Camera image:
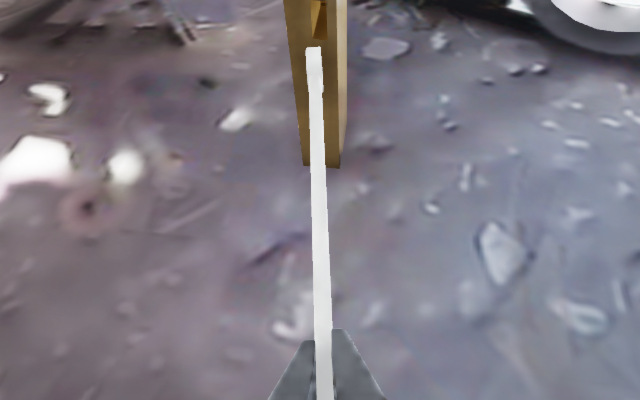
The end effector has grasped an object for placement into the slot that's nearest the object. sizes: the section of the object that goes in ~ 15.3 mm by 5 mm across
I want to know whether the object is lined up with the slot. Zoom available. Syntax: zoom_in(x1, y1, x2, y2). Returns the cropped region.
zoom_in(220, 0, 450, 230)
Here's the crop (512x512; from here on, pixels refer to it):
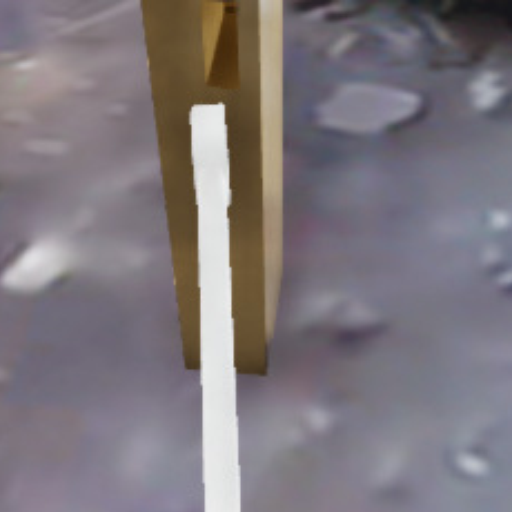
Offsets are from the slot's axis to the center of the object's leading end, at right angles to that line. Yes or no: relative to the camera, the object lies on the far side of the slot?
Yes
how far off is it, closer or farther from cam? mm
farther, 6 mm
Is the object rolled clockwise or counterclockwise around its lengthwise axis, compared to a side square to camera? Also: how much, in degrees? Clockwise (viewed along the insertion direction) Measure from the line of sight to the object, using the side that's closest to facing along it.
Counterclockwise, 2.4°
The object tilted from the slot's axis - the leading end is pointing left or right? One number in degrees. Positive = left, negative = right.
9.5
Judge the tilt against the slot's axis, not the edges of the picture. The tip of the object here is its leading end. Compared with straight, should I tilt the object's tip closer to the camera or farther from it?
Closer to the camera.
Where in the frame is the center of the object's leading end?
x=209, y=124
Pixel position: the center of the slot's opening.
x=220, y=46
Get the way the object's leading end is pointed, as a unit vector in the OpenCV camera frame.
[-0.03, -0.83, 0.56]
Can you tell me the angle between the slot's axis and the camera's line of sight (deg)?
35.7°
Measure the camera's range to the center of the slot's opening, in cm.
18.0 cm
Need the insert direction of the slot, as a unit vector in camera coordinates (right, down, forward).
[0.14, -0.82, 0.55]
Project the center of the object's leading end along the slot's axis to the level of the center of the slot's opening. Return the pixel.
x=220, y=79
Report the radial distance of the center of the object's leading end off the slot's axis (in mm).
6 mm
